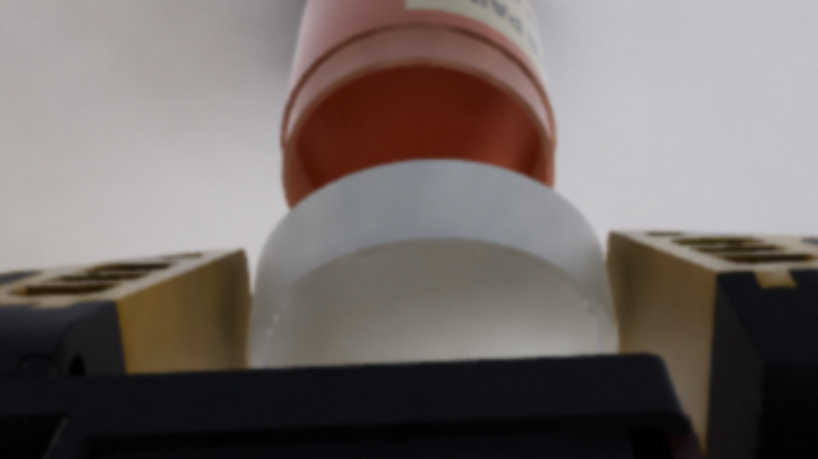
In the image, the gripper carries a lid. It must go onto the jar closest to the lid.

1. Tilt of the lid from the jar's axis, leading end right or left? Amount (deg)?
1 deg left

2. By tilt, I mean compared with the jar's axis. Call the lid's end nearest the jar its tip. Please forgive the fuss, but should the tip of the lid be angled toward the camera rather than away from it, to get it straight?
No

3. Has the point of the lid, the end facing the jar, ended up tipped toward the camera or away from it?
Toward the camera
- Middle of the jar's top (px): [419, 177]
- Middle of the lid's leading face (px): [432, 287]
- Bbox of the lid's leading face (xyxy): [256, 158, 606, 395]
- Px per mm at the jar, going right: 5.6
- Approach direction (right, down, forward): [-0.06, -0.51, 0.86]
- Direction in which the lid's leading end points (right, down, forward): [-0.07, -0.63, 0.77]
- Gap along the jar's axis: 30.1 mm
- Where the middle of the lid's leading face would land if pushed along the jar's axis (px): [431, 179]
